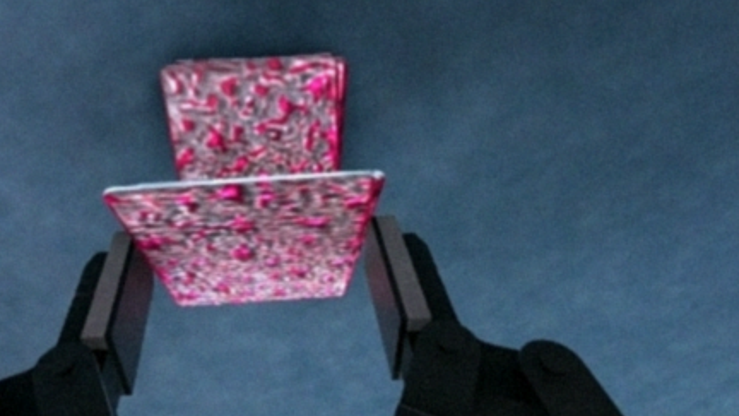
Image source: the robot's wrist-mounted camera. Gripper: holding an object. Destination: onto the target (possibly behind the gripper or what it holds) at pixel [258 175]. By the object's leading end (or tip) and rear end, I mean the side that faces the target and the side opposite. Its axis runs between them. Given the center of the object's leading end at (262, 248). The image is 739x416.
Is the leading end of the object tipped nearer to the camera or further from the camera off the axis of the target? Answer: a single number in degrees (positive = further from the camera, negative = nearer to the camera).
-28
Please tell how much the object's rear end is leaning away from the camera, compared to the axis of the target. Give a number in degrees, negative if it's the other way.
28
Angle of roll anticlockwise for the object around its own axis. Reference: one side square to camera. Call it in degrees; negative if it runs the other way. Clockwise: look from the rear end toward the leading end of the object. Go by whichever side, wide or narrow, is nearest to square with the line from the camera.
1
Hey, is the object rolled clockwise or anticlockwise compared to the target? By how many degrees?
1° clockwise
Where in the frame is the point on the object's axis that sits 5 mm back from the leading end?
(262, 264)
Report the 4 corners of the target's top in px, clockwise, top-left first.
(156, 66), (339, 52), (336, 261), (194, 272)
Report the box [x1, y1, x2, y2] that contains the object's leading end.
[121, 168, 387, 297]
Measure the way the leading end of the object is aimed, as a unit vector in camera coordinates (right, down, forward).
[-0.05, -0.86, 0.50]
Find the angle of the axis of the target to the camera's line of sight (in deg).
32
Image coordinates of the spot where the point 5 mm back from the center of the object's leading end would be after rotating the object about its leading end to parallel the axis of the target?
(262, 259)
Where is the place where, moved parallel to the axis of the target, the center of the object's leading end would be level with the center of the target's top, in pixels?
(258, 173)
